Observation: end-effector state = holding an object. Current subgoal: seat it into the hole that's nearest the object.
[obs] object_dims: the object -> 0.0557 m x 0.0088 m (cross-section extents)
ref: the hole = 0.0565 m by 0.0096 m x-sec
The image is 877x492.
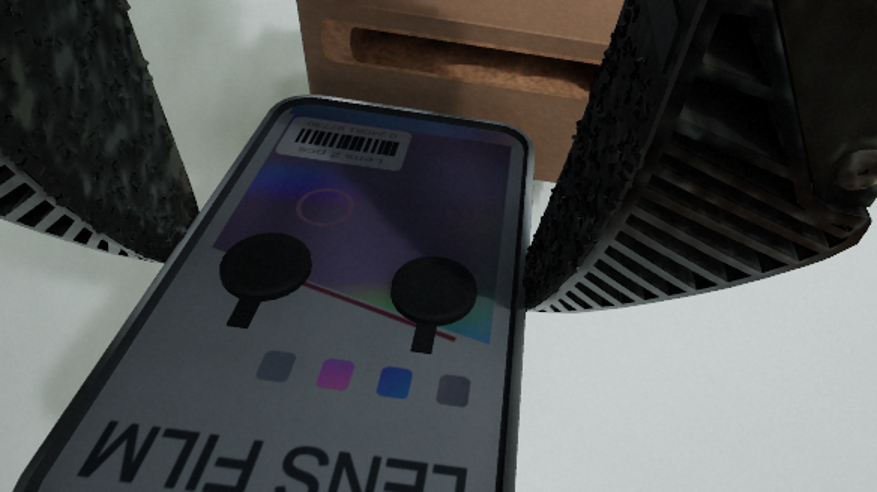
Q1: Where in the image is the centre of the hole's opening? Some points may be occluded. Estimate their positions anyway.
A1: (475, 63)
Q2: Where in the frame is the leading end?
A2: (410, 121)
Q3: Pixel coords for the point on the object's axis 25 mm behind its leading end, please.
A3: (384, 195)
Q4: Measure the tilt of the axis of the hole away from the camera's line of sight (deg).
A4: 39.0
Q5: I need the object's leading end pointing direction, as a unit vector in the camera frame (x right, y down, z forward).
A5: [0.07, -0.60, 0.79]
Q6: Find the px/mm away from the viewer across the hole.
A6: 3.5
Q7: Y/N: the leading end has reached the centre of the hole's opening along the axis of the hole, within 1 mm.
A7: No
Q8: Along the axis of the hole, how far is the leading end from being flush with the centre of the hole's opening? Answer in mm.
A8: 13.3 mm
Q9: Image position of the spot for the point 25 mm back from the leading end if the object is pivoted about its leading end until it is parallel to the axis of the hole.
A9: (384, 211)
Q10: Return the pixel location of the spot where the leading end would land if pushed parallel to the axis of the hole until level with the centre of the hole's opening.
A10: (421, 82)
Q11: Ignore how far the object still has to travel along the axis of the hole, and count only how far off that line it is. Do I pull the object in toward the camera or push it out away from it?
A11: Pull it in toward the camera, 9.8 mm.
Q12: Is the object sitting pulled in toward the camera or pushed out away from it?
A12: Pushed out away from the camera, 9.8 mm.
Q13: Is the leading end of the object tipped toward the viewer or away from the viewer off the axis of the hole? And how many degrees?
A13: 10.1° away
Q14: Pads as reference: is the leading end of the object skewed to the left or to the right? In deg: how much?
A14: 0.9° right
